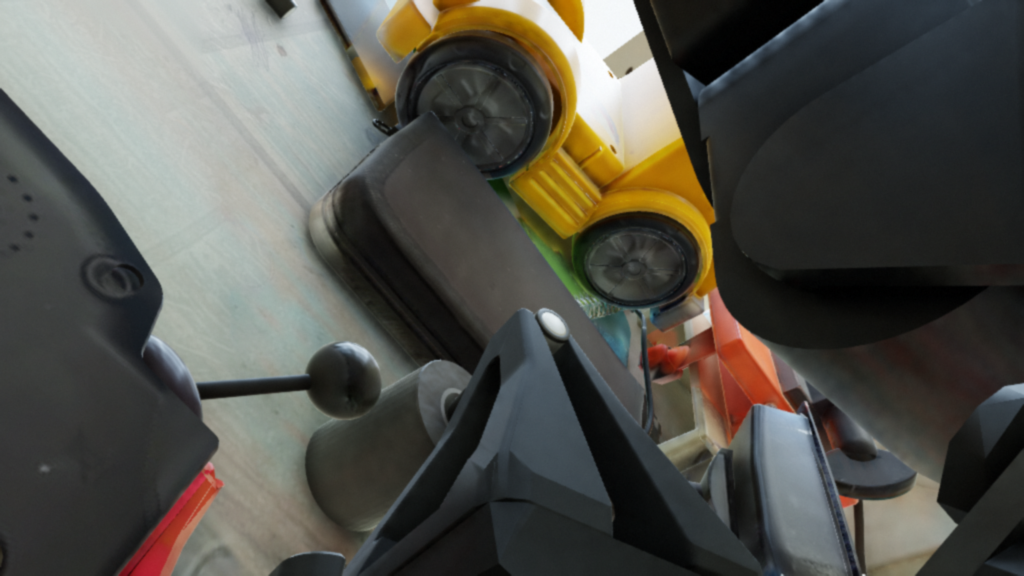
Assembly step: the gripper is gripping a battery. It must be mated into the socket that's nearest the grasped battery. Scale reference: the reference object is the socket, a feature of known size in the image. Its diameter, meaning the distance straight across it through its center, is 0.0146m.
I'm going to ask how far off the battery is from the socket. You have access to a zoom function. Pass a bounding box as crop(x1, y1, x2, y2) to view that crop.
crop(420, 370, 530, 480)
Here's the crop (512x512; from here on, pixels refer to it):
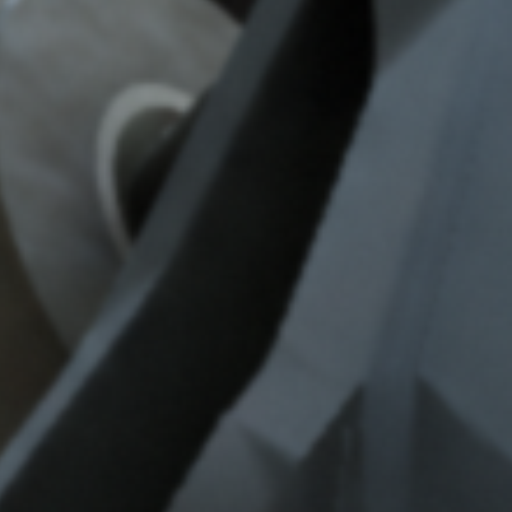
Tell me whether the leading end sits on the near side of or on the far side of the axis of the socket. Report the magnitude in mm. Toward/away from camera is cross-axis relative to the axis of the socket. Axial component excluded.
3.6 mm to the near side
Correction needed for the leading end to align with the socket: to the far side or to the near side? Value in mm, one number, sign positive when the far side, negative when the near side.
3.6
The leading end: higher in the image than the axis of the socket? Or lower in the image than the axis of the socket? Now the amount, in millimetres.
0.8 mm lower
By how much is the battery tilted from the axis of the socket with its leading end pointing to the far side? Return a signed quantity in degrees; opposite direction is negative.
9
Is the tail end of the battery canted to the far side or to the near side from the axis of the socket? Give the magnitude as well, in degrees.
9° to the near side
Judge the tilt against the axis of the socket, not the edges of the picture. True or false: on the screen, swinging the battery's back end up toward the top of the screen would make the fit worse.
True
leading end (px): (184, 236)
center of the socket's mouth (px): (194, 215)
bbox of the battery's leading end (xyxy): [113, 166, 254, 308]
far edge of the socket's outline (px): (251, 186)
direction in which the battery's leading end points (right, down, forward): [-0.57, 0.64, 0.51]
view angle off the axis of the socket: 56°
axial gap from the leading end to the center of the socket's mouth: 1.1 mm
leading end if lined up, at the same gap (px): (208, 208)
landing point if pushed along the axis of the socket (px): (170, 243)
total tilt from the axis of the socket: 17°
